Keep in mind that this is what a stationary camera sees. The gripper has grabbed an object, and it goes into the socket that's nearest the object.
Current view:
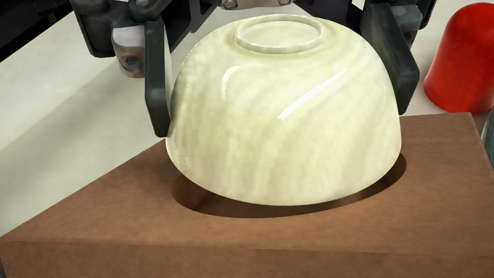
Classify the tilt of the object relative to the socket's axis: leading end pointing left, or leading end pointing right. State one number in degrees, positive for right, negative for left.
-5.8
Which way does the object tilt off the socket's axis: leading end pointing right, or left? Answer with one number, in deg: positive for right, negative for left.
-5.8
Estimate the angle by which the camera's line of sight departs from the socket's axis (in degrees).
71.1°
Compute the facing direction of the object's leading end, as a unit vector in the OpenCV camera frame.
[0.05, 0.82, 0.56]
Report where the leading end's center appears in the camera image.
[281, 130]
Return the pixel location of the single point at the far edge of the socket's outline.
[281, 138]
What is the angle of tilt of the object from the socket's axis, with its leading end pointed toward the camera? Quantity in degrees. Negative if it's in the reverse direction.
-19.4
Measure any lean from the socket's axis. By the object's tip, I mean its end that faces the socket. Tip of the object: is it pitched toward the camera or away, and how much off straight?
Away, 19.4°
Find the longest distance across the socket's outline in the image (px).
237 px
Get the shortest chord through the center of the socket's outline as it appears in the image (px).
77 px
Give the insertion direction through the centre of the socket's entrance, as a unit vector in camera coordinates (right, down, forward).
[0.15, 0.96, 0.25]
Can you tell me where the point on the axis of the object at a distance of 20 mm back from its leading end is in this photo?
[280, 80]
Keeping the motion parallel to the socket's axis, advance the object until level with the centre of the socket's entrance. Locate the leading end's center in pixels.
[286, 169]
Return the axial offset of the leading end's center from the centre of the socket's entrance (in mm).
14.7 mm
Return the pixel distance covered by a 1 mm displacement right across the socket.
2.7
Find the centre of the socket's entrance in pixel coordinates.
[285, 169]
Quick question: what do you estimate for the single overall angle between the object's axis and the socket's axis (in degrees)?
20.2°
